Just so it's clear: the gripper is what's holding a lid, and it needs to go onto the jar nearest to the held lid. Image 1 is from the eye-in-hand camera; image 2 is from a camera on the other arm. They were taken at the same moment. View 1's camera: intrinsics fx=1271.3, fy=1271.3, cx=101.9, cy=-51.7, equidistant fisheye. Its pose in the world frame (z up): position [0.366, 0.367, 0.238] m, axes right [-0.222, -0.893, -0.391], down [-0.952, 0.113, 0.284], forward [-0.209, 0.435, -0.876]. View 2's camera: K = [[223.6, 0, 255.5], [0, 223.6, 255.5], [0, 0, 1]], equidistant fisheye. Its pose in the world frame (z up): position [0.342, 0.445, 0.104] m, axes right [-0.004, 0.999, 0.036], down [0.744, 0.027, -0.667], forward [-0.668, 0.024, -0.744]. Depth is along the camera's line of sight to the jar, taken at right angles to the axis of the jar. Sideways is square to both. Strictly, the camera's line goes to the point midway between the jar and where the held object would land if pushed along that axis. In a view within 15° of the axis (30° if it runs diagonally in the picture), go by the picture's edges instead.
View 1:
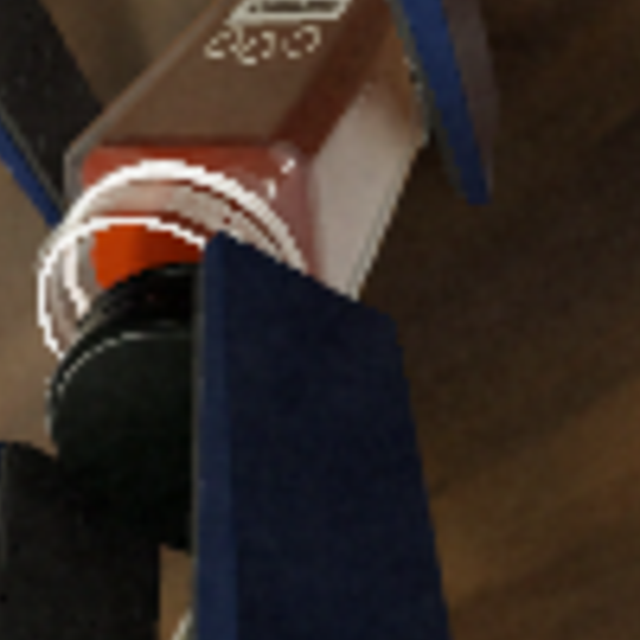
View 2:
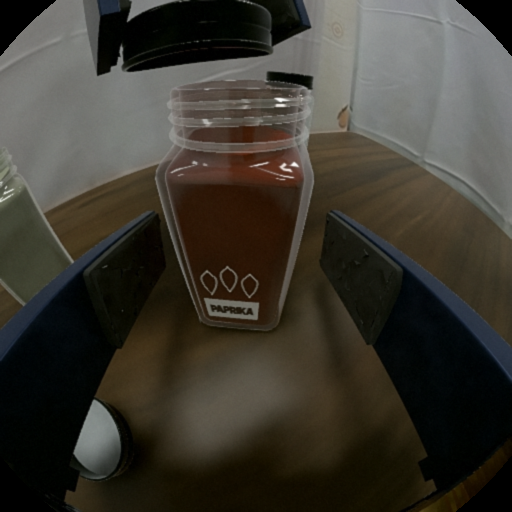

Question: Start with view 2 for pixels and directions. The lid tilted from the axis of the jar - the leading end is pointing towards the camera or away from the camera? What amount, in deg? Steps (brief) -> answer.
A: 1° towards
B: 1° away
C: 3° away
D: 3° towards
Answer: Leading end at x=197, y=57
10 mm back along its center line: x=195, y=26
If it were straight, that would be at x=196, y=26
The difference has a component of 0.3 px away from the camera
At about 0.65 px/mm, that's 0.3 / 0.65 = 0.5 mm
Its rear end leans asin(0.5 / 10) = 3° that way, so its leading end points towards the camera
Final answer: D
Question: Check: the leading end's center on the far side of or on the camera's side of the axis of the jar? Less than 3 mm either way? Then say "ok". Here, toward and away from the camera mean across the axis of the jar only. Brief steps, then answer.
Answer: View 2: leading end at x=197, y=57, jar at x=239, y=82
View 1: leading end at x=220, y=390, jar at x=150, y=325
Let g be the gap along the axis, d the offset away from view 2's camera, and s the offset to the right in view 2
s ≈ -11.1 mm
In view 2 it looks 8.4 mm out along the axis: 1.0 g + 0.07 d + 0.01 s = 8.4
In view 1 it looks 12.5 mm across the axis (right is positive): 0.76 d - 0.65 s = 12.5
Solving: g = 8.0 mm, d = 7.0 mm
Final answer: Far side
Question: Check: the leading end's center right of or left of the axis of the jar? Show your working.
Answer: Leading end at x=197, y=57, jar at x=239, y=82
Gap along the axis ≈ 8.0 mm
Pushed straight on, it lands at x=198, y=83
Its miss has a component of 41.3 px left
Scale that way ≈ 3.71 px/mm
Offset = 41.3 / 3.71 = 11.1 mm
Final answer: Left
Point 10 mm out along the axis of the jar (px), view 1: x=123, y=364
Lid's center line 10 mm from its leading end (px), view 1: x=198, y=437
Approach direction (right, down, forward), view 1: [0.39, -0.28, 0.88]
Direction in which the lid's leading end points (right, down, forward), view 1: [0.35, -0.31, 0.88]
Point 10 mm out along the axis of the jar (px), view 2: x=240, y=47
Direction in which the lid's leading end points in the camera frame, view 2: [0.00, 0.69, 0.72]
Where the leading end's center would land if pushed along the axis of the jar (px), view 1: x=238, y=357
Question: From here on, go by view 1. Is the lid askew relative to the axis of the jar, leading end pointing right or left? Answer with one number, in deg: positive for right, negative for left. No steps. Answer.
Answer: -3
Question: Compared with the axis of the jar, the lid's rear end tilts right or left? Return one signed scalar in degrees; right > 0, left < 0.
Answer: 3
